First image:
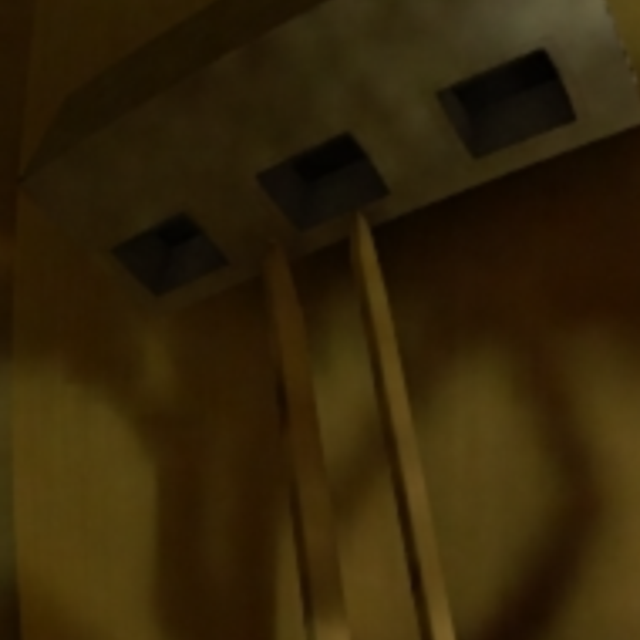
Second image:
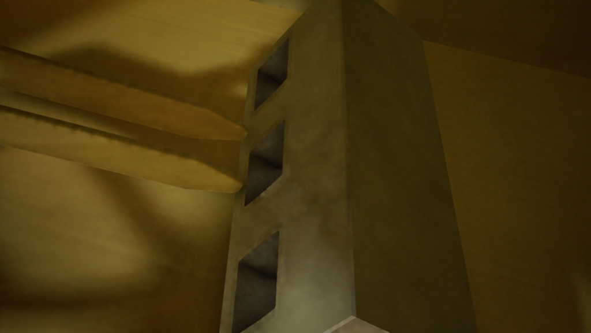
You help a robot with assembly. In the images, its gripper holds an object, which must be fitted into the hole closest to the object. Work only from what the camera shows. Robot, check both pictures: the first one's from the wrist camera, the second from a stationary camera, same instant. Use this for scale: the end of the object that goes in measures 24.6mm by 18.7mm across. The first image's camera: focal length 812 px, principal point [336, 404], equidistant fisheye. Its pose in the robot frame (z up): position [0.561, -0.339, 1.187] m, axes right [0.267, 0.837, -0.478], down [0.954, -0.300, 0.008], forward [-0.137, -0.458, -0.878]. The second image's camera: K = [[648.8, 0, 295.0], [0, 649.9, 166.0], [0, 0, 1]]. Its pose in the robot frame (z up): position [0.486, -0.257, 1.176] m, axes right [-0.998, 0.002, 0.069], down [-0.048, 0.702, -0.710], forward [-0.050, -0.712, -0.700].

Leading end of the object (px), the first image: [316, 232]
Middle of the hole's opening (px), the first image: [322, 184]
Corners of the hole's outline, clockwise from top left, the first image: [251, 176], [349, 129], [393, 193], [299, 233]
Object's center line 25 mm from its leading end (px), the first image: [330, 316]
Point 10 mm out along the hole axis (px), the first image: [320, 210]
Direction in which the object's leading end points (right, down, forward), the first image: [-0.14, -0.88, 0.45]
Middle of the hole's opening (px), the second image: [264, 162]
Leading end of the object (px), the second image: [243, 159]
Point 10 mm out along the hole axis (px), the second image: [239, 148]
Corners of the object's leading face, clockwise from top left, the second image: [249, 125], [244, 184], [237, 194], [242, 136]
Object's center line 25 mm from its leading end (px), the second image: [173, 140]
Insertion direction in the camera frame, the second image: [0.78, 0.44, 0.44]
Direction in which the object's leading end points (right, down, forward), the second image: [0.91, 0.24, 0.33]
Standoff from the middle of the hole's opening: 2.1 mm
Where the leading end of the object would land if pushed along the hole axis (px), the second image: [248, 161]
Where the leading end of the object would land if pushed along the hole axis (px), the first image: [317, 226]

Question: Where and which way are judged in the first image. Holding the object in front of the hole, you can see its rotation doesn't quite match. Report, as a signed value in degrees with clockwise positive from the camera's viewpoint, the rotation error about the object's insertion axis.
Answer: +9.2 degrees

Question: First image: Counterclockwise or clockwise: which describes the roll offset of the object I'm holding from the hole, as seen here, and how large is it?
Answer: Clockwise, 9.2°.

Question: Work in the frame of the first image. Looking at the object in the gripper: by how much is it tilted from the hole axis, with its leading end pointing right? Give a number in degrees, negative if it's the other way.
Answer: -11.8

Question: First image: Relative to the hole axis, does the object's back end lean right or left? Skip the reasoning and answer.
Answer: Right

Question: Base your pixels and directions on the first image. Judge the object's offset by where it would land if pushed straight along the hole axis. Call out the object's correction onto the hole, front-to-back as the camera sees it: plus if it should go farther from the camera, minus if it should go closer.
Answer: -13.1 mm

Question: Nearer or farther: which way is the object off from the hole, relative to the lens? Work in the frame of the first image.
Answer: Farther

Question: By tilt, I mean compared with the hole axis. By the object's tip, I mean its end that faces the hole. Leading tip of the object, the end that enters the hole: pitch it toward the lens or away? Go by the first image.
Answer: Away

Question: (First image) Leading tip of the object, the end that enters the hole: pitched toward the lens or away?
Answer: Toward the lens
